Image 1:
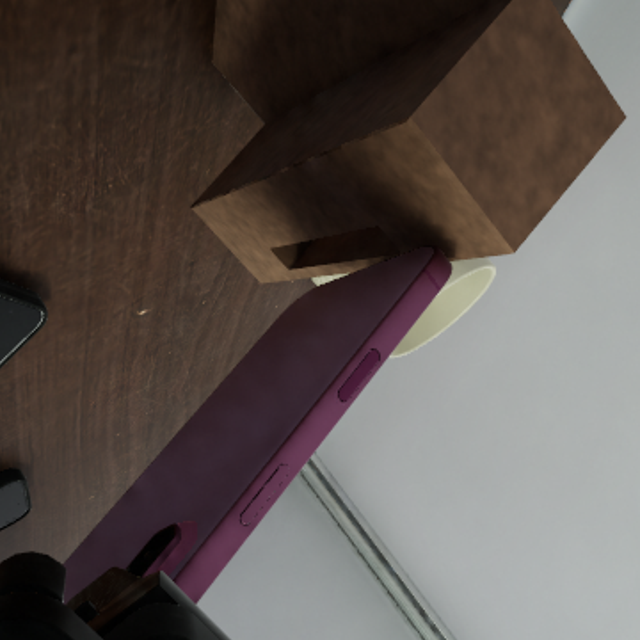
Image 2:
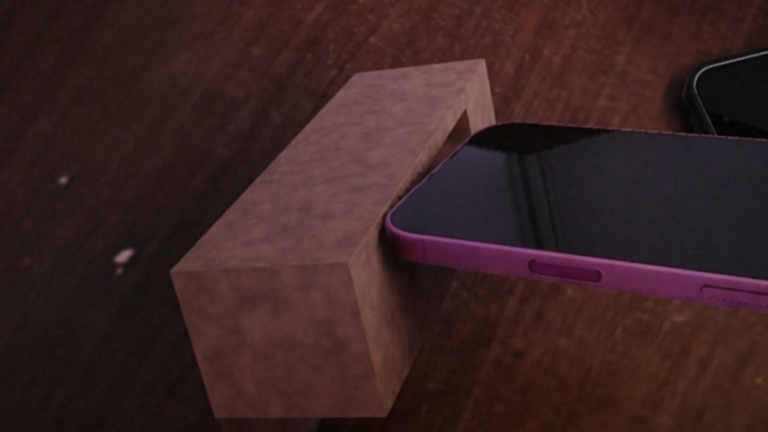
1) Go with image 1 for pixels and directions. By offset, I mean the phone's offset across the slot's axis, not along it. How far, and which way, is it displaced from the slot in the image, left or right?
16.6 mm right
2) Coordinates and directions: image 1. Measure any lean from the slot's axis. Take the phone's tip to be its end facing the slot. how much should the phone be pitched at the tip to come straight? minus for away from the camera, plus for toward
+14.0°
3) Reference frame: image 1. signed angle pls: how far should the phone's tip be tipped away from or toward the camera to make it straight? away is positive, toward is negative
-14.0°
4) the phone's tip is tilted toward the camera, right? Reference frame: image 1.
no
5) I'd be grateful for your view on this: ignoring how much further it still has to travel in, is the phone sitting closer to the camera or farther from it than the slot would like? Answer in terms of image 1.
closer
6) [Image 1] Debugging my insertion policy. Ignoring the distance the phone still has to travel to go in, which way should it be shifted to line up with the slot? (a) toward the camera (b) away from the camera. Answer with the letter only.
b
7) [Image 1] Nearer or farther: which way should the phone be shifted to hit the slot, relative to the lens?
Farther
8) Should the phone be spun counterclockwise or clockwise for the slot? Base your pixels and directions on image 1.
Clockwise
